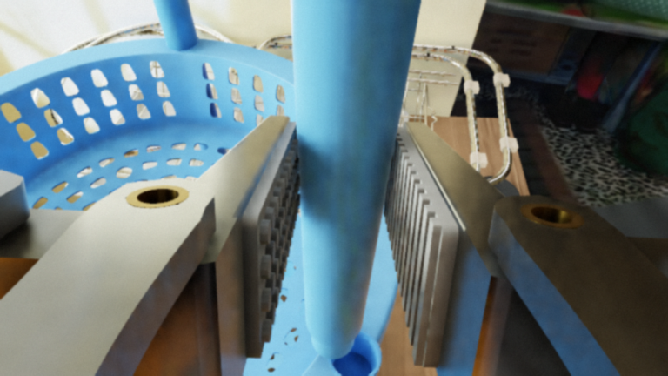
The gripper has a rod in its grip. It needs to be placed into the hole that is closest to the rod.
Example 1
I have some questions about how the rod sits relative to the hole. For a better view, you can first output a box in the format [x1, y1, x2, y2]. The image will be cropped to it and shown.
[250, 226, 400, 376]
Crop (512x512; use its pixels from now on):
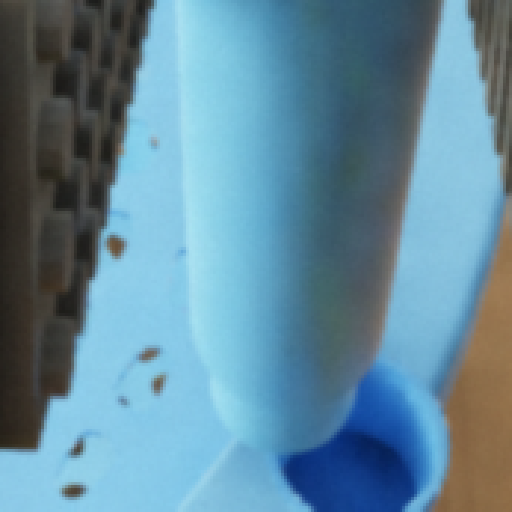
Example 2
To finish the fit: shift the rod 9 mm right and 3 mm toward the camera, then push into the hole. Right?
Not yet. Swing the rod's upper end 3° toward the camera, pivoting on its leading end. Then make that move, and slide it straight in.
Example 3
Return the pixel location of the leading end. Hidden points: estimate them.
(283, 383)
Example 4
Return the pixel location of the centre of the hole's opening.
(356, 439)
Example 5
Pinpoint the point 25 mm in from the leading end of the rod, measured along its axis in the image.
(289, 289)
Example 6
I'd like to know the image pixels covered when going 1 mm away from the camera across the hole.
8.3
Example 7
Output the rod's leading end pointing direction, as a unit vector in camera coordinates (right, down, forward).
[-0.03, 0.65, 0.76]
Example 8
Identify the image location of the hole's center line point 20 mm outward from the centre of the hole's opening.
(365, 382)
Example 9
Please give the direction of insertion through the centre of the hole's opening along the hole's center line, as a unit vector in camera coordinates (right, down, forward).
[-0.01, 0.61, 0.79]
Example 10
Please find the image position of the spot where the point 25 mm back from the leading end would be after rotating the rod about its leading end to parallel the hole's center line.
(286, 301)
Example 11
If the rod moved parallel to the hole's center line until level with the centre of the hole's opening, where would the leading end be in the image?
(282, 410)
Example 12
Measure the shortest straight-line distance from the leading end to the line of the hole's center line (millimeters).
10 mm
